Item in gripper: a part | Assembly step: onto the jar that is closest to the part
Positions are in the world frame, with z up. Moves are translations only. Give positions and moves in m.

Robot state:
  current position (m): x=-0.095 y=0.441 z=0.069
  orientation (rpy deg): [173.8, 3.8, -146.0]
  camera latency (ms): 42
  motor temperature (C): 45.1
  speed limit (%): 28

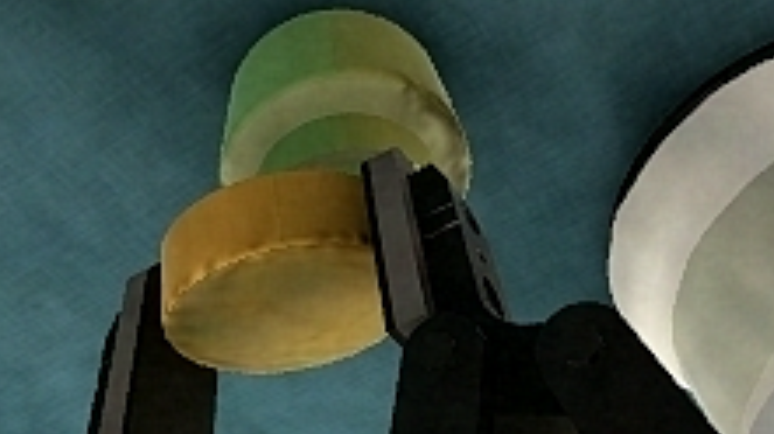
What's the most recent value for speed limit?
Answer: 28%
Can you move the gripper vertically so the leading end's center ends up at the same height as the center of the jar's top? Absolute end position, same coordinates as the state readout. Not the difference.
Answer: x=-0.095 y=0.441 z=0.058
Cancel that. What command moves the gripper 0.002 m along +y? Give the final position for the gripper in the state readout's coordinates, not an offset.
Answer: x=-0.095 y=0.443 z=0.069
